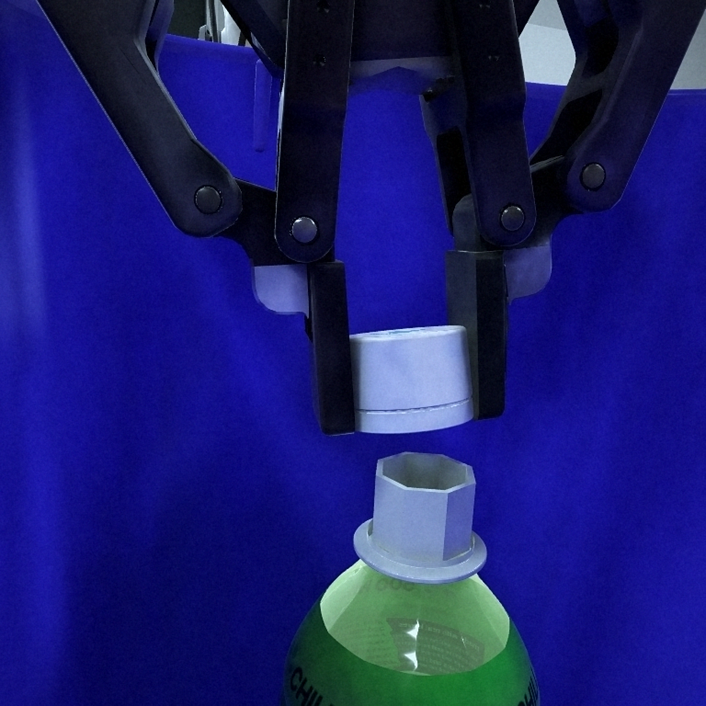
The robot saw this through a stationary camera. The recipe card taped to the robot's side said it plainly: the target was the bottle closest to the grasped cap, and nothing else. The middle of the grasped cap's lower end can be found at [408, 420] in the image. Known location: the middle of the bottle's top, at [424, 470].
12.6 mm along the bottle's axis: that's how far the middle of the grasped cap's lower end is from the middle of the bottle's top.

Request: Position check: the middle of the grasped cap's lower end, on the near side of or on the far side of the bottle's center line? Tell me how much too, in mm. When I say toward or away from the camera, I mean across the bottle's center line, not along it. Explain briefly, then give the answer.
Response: Leading end at [408, 420], bottle at [424, 470]
Gap along the axis ≈ 12.6 mm
Pushed straight on, it lands at [405, 471]
Its miss has a component of 2.2 px to the near side
Scale that way ≈ 1.66 px/mm
Offset = 2.2 / 1.66 = 1.3 mm
Final answer: near side, 1.3 mm
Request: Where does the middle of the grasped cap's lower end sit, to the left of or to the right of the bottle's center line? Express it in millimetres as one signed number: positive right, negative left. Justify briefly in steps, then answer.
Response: Leading end at [408, 420], bottle at [424, 470]
Gap along the axis ≈ 12.6 mm
Pushed straight on, it lands at [405, 471]
Its miss has a component of 19.4 px left
Scale that way ≈ 4.25 px/mm
Offset = 19.4 / 4.25 = 4.6 mm
Final answer: -4.6
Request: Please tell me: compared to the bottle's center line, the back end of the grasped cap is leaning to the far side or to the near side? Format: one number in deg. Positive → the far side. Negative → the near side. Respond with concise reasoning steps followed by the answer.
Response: Leading end at [408, 420]
20 mm back along its center line: [401, 334]
If it were straight, that would be at [414, 336]
The difference has a component of 2.0 px to the far side
At about 0.82 px/mm, that's 2.0 / 0.82 = 2.4 mm
Its back end leans asin(2.4 / 20) = 7° that way, so its leading end points to the near side
Final answer: 7
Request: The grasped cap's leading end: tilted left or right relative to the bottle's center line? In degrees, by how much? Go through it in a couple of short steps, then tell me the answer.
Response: Leading end at [408, 420]
20 mm back along its center line: [401, 334]
If it were straight, that would be at [414, 336]
The difference has a component of 13.3 px left
At about 4.42 px/mm, that's 13.3 / 4.42 = 3.0 mm
Its back end leans asin(3.0 / 20) = 9° that way, so its leading end points right
Final answer: right, 9°
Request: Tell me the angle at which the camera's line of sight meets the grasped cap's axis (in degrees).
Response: 79°
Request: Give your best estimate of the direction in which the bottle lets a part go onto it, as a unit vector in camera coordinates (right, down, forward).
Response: [-0.04, 0.98, 0.22]
